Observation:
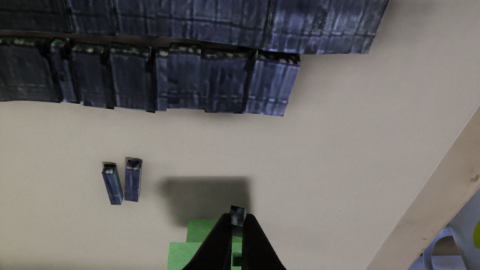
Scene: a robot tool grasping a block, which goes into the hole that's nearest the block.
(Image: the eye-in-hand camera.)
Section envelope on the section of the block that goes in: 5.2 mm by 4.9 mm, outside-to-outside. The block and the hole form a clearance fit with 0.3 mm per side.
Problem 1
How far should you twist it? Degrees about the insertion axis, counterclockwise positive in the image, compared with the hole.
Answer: +11
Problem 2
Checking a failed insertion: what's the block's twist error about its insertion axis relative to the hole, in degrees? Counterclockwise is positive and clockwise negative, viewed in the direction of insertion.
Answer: -11°
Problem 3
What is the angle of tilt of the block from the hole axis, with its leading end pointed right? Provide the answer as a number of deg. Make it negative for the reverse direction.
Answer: 1
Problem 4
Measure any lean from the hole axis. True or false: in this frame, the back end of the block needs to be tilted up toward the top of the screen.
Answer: True
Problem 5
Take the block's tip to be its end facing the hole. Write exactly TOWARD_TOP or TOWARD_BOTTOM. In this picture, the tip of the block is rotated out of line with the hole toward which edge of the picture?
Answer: TOWARD_TOP
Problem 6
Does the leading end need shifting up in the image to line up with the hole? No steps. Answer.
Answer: No
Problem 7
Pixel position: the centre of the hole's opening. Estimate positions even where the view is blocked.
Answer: (239, 259)
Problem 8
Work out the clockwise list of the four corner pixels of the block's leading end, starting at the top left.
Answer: (232, 219), (246, 222), (243, 238), (229, 235)
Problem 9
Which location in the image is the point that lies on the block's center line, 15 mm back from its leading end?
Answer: (234, 220)
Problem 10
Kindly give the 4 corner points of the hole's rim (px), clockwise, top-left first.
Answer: (232, 251), (247, 251), (246, 266), (232, 266)
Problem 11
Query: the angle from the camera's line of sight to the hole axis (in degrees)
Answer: 10
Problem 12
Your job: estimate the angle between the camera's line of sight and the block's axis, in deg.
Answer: 10
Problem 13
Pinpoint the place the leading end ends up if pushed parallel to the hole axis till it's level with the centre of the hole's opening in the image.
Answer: (241, 248)
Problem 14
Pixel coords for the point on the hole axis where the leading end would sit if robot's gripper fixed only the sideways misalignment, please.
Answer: (235, 241)
